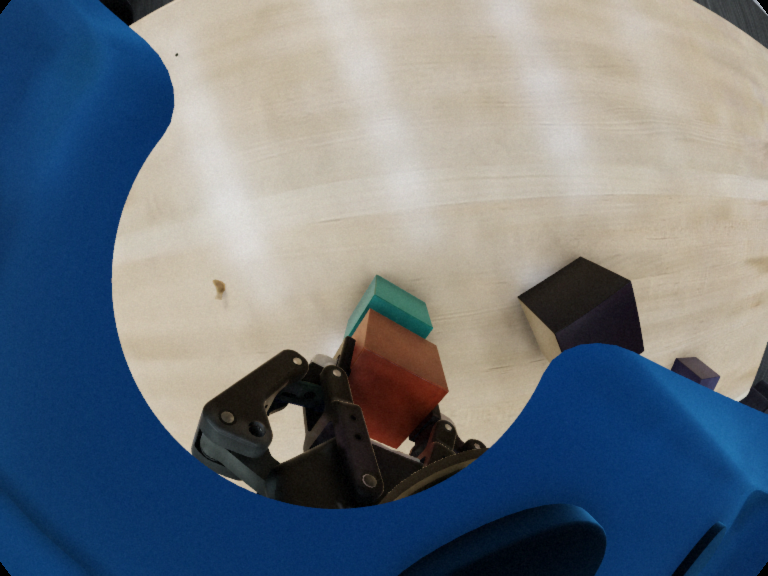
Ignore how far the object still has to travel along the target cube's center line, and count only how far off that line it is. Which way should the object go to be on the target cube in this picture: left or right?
right

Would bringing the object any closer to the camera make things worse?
No

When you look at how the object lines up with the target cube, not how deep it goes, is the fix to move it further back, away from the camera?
No

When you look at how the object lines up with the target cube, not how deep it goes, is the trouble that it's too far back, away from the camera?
Yes
